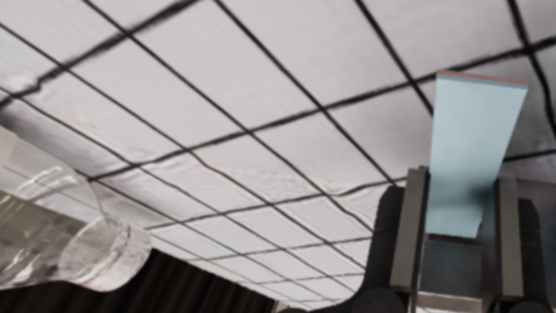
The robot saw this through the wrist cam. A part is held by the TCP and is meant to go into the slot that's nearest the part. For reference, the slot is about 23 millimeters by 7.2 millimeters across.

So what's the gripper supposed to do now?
Tilt the part's rear end 2° away from the camera, pivoting on its leading end. Shift the part 3 mm right. Then guide it straight in.
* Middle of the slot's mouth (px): [458, 235]
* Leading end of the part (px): [450, 231]
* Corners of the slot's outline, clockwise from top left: [429, 223], [489, 230], [488, 247], [427, 239]
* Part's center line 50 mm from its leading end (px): [466, 152]
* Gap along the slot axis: 2 mm
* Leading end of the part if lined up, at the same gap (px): [459, 232]
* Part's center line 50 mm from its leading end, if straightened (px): [464, 145]
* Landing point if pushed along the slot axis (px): [449, 233]
